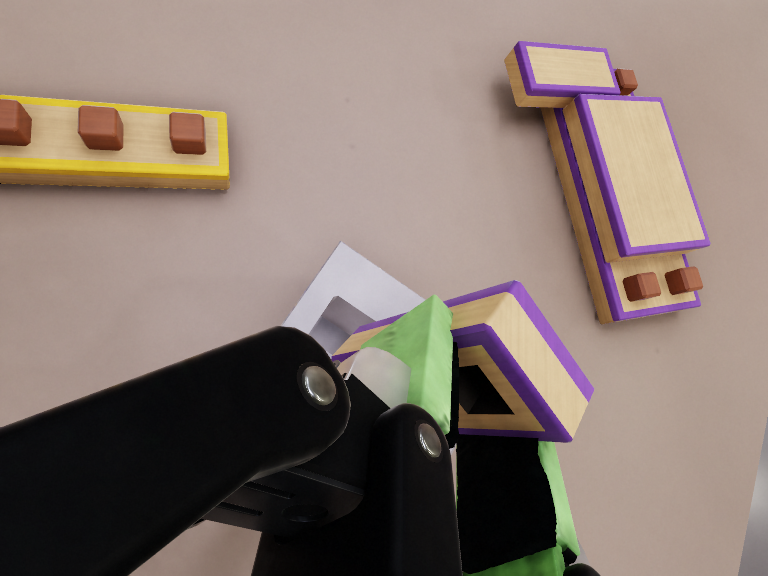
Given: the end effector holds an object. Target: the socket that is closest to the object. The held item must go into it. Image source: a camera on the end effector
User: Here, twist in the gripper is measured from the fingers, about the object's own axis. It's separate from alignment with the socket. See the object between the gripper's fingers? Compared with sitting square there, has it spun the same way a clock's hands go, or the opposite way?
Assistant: It has spun the same way as a clock's hands, by 8°.
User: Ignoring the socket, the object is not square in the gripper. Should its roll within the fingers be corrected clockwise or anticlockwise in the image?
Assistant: Anticlockwise
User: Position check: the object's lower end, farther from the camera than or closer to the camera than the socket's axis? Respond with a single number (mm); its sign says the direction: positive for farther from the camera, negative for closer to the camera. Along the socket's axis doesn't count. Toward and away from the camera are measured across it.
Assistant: -3.5
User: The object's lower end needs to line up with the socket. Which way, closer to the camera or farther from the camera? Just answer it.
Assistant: Farther
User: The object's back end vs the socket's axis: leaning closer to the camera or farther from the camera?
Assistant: Farther
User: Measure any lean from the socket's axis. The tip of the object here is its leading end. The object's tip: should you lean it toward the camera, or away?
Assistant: away
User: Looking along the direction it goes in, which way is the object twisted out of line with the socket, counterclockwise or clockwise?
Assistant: It's twisted 13° clockwise out of line.
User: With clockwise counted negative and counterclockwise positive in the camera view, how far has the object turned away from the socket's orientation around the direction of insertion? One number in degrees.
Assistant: -13°
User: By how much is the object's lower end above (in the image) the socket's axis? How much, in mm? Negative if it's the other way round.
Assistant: -12.6
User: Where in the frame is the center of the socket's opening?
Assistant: [362, 342]
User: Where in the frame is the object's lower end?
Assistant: [375, 378]
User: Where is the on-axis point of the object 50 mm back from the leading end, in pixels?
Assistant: [495, 365]
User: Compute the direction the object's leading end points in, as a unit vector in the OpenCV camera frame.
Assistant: [-0.56, 0.22, 0.80]
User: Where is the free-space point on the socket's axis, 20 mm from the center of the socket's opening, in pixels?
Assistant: [378, 334]
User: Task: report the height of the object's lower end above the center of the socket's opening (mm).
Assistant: 13.8 mm
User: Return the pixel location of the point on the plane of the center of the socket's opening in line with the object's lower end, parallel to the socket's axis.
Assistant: [363, 380]
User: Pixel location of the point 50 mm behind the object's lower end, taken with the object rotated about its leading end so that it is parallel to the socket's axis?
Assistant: [441, 367]
